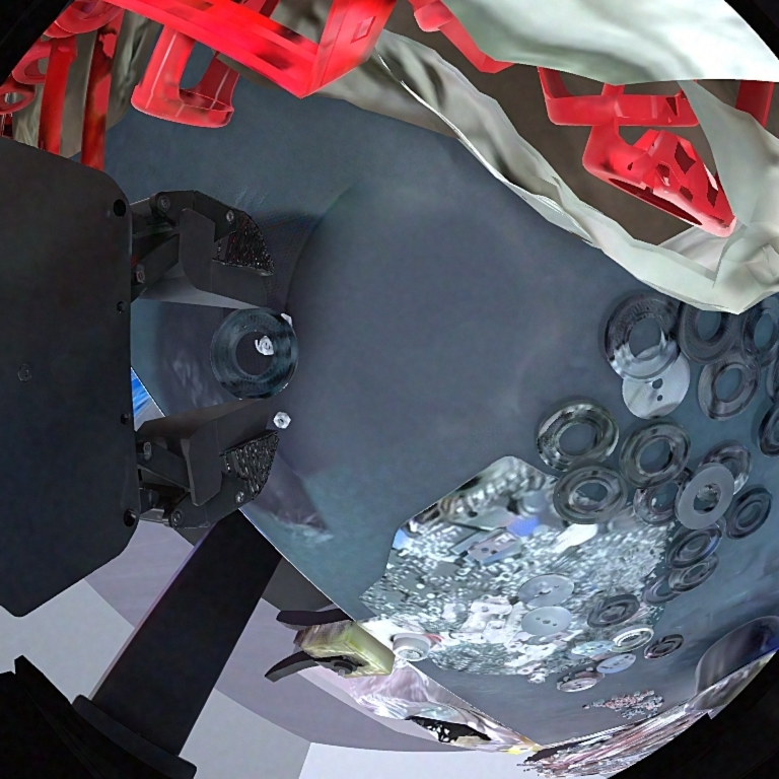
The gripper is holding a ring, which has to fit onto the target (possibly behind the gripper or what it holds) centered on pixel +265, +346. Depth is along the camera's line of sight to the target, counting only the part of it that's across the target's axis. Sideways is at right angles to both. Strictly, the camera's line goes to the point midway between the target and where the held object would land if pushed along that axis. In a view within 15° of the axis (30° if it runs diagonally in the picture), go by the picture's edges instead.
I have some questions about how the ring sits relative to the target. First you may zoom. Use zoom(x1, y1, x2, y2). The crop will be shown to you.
zoom(200, 280, 330, 410)
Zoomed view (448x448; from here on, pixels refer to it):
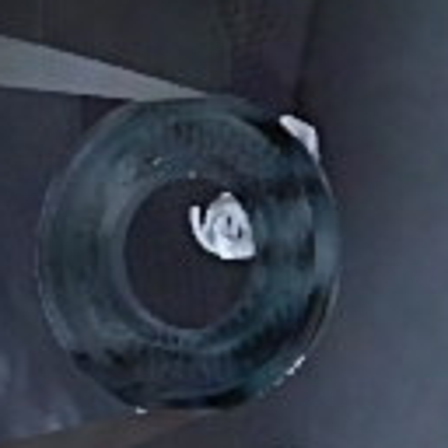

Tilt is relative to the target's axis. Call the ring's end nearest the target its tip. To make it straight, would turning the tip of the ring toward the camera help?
Yes

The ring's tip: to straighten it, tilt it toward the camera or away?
Toward, by 19°.

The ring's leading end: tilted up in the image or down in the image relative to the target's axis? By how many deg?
down, 12°

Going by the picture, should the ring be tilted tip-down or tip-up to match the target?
tip-up

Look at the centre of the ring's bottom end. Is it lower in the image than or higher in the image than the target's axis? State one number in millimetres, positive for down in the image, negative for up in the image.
-0.2

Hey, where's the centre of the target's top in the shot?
[228, 230]

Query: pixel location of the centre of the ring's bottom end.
[192, 252]

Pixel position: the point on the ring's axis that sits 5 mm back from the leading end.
[180, 252]

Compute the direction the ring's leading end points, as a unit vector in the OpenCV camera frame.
[0.02, -0.09, 1.00]

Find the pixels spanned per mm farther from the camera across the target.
5.3

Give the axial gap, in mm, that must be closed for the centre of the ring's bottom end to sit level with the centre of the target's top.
10.7 mm

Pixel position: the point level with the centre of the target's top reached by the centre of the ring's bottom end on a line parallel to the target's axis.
[226, 229]

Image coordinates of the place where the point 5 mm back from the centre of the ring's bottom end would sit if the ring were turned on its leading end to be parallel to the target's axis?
[176, 264]

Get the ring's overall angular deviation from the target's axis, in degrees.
22°
